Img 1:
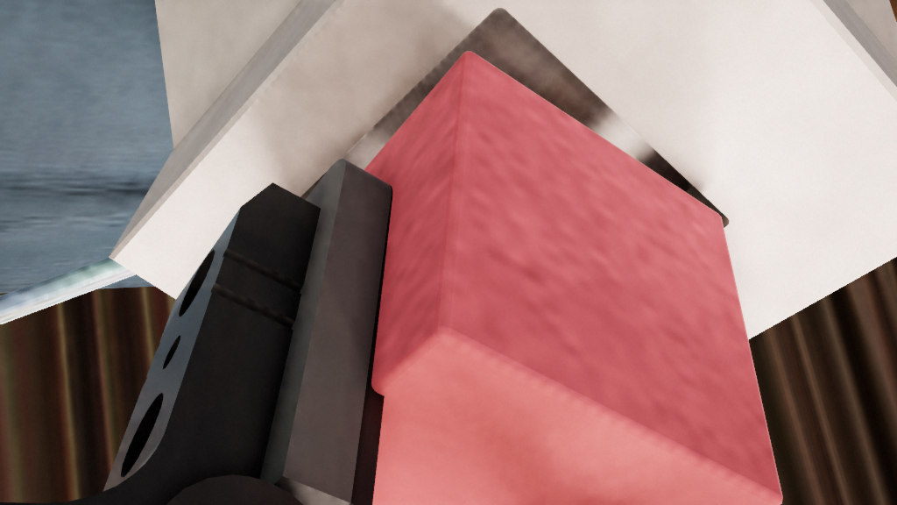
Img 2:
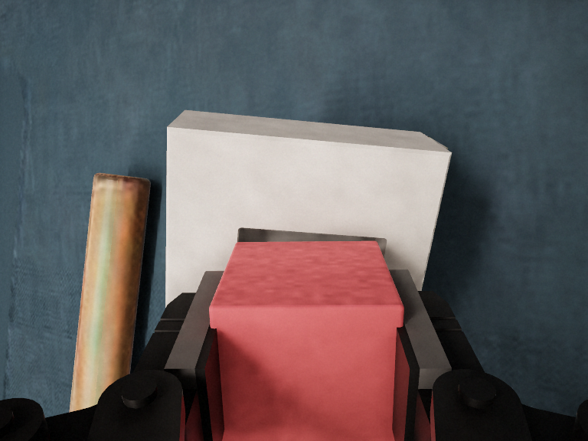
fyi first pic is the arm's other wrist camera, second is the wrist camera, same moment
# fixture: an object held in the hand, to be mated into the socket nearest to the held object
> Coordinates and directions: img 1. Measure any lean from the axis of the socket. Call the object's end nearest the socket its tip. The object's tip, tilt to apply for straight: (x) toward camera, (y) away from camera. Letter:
y
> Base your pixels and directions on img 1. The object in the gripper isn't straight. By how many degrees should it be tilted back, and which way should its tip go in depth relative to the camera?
6°, tip away from the camera
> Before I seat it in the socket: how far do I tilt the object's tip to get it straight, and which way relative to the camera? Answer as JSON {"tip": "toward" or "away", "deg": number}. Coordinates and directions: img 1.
{"tip": "away", "deg": 6}
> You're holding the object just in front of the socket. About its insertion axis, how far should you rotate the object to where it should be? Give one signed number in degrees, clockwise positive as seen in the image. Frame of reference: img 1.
+7°
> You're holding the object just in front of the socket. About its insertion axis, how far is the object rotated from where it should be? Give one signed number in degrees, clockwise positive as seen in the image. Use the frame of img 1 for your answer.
-7°
